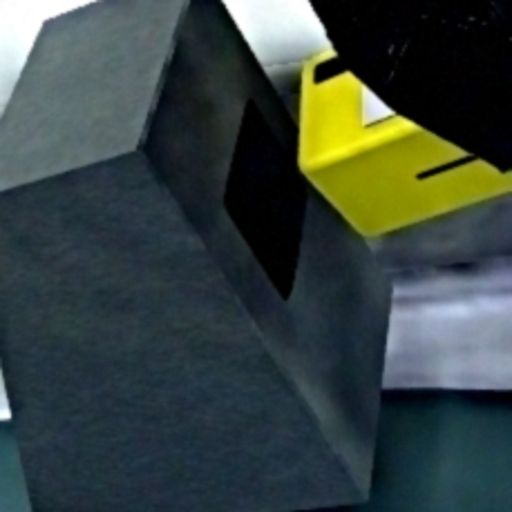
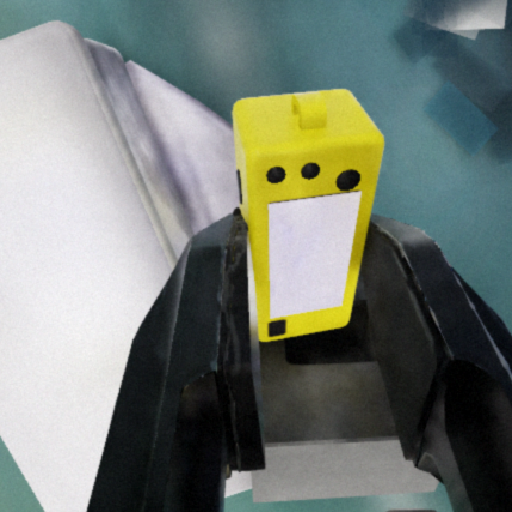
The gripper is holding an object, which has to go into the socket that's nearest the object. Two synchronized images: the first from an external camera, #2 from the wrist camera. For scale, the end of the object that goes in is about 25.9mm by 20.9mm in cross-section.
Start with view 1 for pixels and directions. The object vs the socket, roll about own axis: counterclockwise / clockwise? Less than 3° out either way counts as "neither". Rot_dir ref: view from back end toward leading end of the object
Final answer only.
Counterclockwise

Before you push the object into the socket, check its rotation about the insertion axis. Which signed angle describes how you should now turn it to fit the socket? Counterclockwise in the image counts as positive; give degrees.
-9°

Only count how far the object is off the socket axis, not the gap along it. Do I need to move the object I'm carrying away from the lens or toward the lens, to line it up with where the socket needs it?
I need to move it toward the lens.

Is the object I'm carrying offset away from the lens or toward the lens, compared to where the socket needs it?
It's offset away from the lens.

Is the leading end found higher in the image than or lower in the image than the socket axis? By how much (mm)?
Higher, 5 mm

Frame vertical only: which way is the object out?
Toward the top

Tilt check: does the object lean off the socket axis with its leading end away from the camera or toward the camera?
Away

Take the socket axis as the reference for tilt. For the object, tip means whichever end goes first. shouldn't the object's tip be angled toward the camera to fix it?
yes

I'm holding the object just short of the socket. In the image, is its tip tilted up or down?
Down

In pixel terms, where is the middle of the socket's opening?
(268, 198)

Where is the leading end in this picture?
(330, 150)

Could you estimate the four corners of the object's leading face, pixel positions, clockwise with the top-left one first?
(298, 61), (362, 132), (362, 243), (293, 171)

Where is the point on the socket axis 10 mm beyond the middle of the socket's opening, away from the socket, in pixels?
(328, 182)

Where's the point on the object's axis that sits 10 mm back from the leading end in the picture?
(387, 128)

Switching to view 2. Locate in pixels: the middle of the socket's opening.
(331, 328)

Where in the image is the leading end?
(295, 306)

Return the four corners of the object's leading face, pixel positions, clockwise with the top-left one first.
(246, 286), (327, 273), (348, 328), (257, 345)

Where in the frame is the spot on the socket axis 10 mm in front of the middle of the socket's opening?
(334, 305)

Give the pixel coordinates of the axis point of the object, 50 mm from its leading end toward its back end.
(302, 161)

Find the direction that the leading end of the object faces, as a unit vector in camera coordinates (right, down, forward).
[0.00, 0.73, 0.68]

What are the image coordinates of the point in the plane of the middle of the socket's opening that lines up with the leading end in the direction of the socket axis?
(294, 326)

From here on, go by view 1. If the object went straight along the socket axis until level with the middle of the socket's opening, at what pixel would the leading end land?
(281, 164)

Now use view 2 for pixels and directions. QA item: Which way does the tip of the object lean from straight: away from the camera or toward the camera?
The tip leans 7° away from the camera.
